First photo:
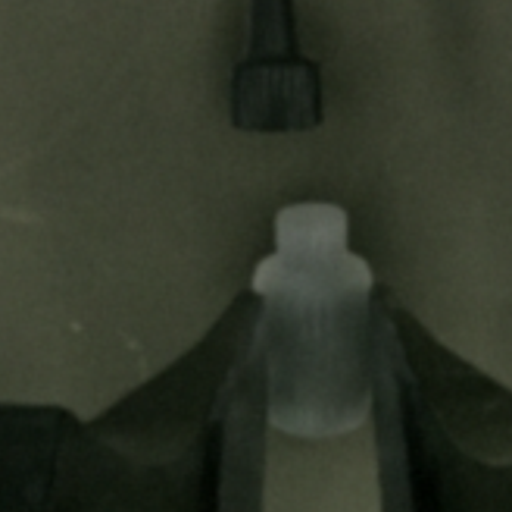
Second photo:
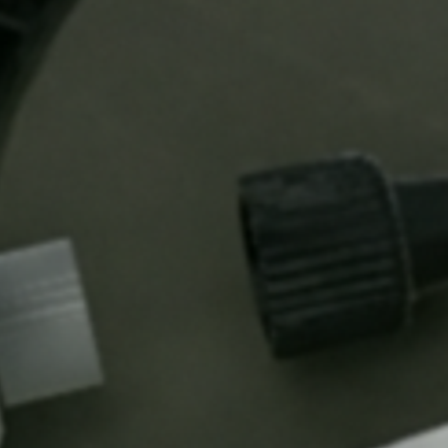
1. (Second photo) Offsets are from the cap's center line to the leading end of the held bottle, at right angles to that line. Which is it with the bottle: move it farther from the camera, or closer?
Move it farther from the camera, 8 mm.
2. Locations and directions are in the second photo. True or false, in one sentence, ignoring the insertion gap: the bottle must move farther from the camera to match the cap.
True, it must move farther from the camera.
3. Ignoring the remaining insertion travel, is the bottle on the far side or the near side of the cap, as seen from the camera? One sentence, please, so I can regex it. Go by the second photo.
It is on the near side.
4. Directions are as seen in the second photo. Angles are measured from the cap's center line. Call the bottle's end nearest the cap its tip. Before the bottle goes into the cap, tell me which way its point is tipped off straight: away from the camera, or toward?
Toward
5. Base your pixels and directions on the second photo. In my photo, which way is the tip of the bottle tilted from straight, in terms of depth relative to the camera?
Toward the camera
